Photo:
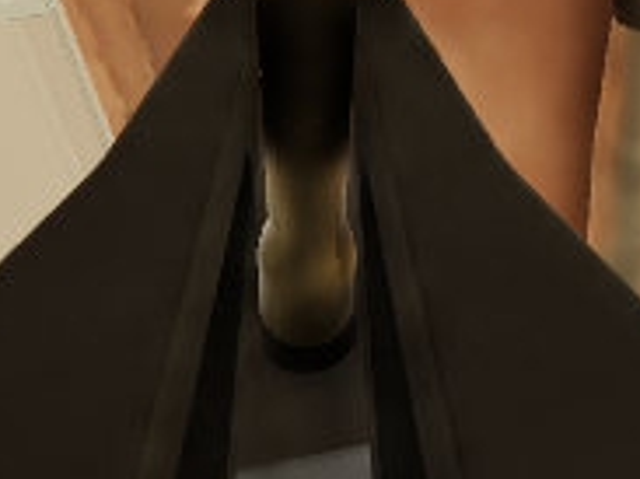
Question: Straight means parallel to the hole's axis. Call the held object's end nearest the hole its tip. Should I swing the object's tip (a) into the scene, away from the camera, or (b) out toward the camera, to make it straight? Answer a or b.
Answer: b
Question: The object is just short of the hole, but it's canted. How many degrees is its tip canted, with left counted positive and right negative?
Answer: +6°
